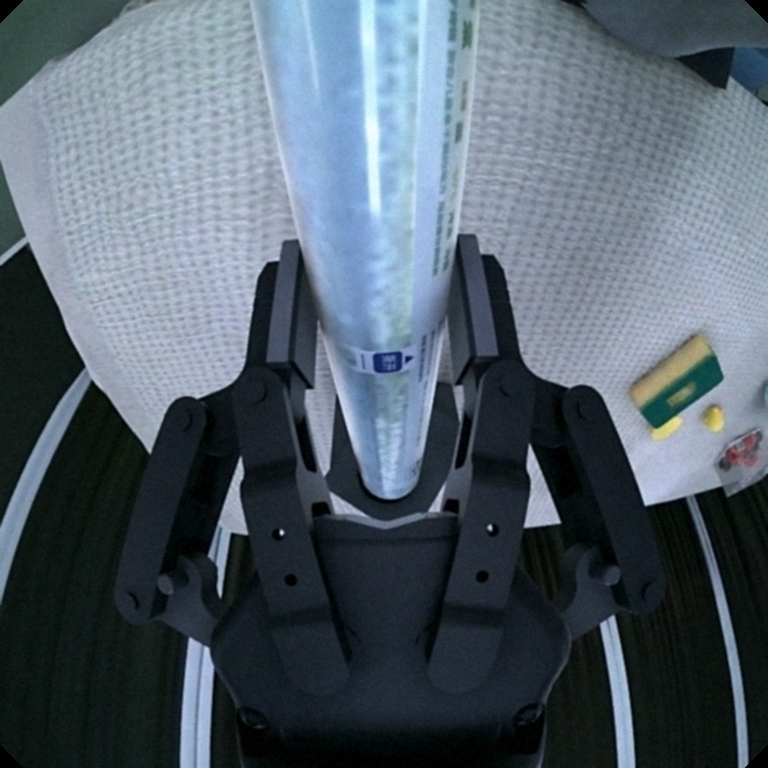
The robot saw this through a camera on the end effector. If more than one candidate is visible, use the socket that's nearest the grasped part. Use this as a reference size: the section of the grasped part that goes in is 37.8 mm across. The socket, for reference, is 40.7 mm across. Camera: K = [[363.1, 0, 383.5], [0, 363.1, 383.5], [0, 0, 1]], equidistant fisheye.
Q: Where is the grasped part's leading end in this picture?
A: [390, 471]
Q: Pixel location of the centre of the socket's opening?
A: [386, 472]
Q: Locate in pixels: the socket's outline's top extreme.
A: [386, 443]
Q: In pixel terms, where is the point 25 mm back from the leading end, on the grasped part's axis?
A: [389, 458]
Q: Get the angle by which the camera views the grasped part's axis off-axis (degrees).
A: 18
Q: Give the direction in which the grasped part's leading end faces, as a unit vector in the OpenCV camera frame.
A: [0.03, 0.53, 0.85]
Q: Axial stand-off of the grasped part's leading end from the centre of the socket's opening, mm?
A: Can't tell exactly when looking along the axis: probably 0 to 21 mm. A look from the side would settle it.
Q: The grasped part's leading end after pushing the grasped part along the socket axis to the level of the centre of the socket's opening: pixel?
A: [390, 472]
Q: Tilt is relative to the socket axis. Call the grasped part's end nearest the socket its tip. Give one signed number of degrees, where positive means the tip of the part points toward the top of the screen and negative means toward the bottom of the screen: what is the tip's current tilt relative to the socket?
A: -9
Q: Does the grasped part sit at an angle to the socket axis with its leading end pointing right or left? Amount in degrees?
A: 2 degrees right
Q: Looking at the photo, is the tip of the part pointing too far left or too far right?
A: It's pointing too far right.
